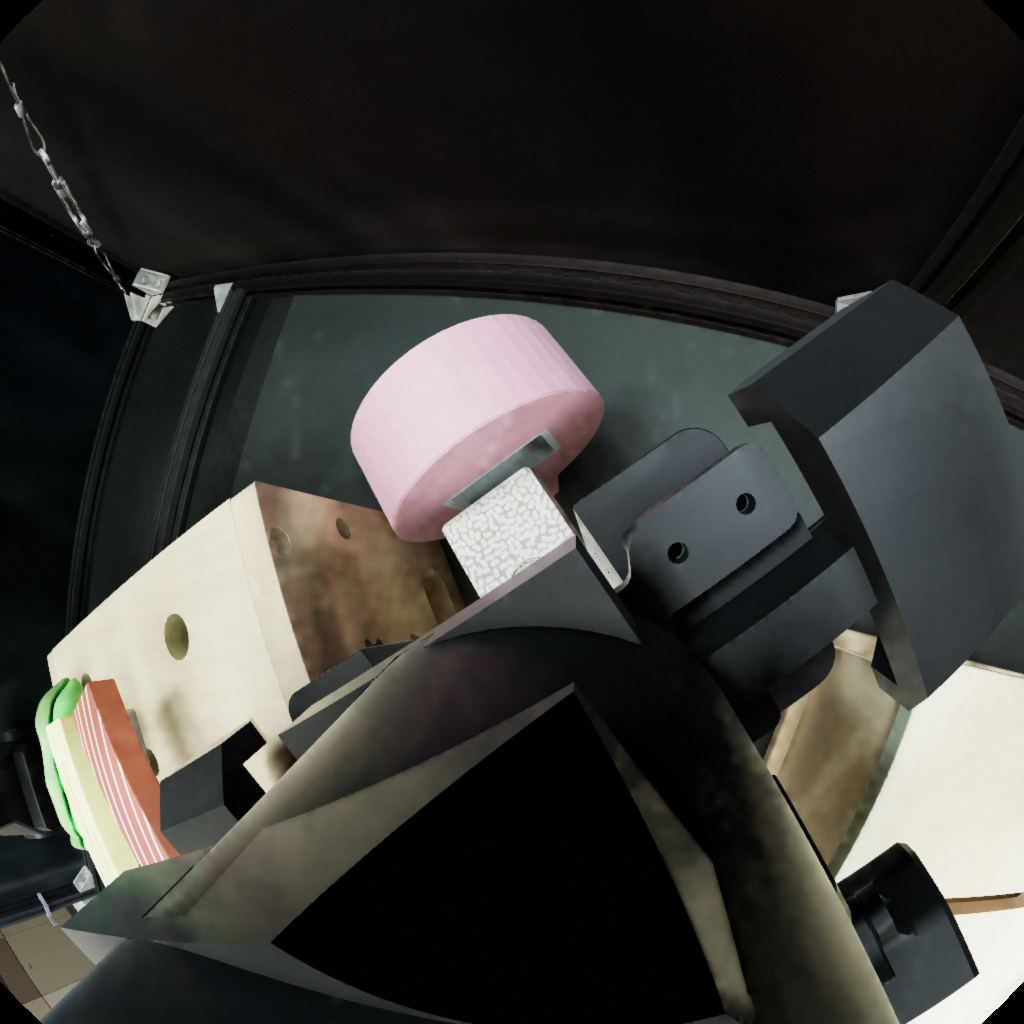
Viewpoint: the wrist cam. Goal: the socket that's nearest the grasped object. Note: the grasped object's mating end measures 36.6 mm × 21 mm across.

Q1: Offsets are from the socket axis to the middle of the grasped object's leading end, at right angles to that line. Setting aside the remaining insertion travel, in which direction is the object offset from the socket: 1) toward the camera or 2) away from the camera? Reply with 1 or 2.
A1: 2
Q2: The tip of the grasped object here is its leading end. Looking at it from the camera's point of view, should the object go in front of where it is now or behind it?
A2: front
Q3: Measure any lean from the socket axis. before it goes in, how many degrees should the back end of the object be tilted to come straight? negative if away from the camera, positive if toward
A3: -5°
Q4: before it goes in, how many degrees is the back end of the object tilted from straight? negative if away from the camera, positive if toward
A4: +5°
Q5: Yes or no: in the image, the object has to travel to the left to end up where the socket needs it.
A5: No
